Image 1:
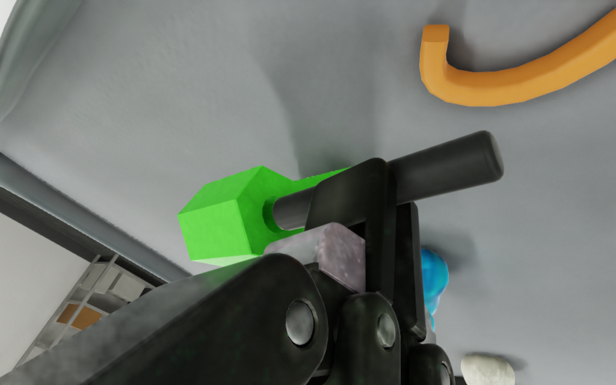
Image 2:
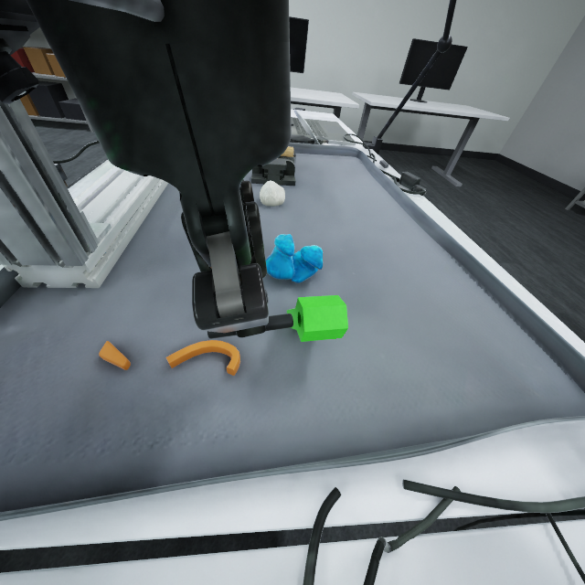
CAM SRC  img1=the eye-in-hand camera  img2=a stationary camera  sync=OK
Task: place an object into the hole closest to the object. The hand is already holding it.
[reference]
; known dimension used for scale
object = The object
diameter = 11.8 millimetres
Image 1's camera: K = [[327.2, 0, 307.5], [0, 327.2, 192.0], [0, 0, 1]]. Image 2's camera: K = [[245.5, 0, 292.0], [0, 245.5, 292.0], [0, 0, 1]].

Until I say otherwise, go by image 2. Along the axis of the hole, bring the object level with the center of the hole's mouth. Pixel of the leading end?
(300, 319)
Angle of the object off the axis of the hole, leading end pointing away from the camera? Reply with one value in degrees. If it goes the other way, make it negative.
1
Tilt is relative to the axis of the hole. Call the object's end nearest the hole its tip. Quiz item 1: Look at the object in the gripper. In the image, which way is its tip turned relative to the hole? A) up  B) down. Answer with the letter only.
A
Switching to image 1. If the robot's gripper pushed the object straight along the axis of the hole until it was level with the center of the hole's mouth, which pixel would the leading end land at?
(268, 217)
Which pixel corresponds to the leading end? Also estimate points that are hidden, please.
(282, 214)
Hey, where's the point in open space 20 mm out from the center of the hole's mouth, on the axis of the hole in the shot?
(318, 205)
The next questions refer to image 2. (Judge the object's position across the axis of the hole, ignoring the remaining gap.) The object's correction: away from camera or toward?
Away from the camera.
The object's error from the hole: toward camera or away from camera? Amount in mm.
Toward camera, 4.2 mm.
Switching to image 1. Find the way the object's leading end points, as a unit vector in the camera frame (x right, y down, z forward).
[-0.74, 0.24, 0.63]
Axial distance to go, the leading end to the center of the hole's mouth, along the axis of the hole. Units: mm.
6.9 mm
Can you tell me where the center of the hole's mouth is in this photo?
(276, 214)
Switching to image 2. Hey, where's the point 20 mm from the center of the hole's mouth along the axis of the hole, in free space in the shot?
(276, 321)
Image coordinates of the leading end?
(292, 320)
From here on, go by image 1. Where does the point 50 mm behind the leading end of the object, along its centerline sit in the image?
(419, 175)
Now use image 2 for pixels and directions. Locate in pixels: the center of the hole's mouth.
(299, 319)
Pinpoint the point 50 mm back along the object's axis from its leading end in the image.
(231, 328)
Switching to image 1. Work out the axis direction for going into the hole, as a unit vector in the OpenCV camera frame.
[-0.77, 0.18, 0.61]
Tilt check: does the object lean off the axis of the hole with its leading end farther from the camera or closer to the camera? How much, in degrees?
farther, 1°
